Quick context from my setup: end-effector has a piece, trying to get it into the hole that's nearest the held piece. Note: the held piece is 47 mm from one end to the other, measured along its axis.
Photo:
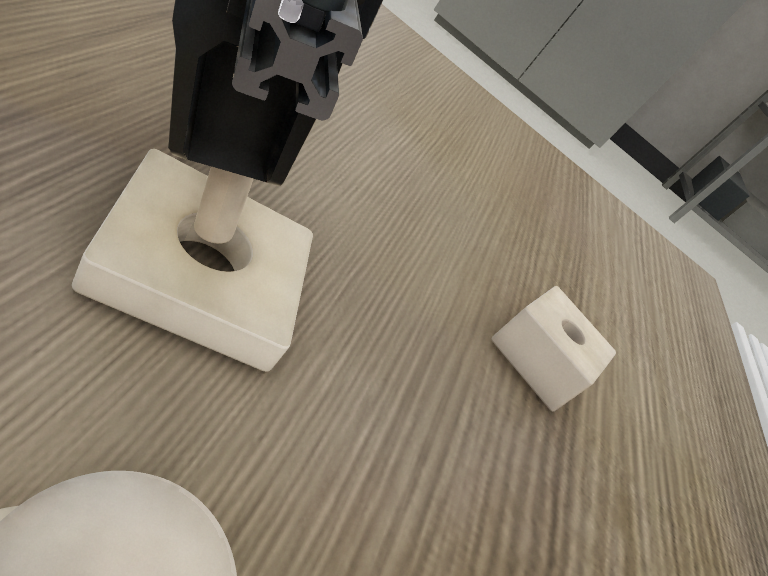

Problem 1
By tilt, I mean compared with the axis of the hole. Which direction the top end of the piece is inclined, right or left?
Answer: It is inclined to the left.
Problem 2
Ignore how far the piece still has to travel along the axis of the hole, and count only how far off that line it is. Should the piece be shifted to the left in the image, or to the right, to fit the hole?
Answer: It should be shifted to the right.
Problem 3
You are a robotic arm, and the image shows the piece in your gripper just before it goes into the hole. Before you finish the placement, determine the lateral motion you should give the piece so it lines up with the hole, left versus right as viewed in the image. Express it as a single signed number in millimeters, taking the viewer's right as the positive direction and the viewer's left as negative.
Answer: +1.6 mm
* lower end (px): (213, 231)
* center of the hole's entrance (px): (216, 240)
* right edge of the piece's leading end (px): (232, 239)
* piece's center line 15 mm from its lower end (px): (230, 180)
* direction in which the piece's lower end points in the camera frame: [-0.41, 0.66, 0.62]
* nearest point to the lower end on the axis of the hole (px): (219, 234)
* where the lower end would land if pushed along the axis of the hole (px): (210, 237)
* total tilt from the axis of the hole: 8°
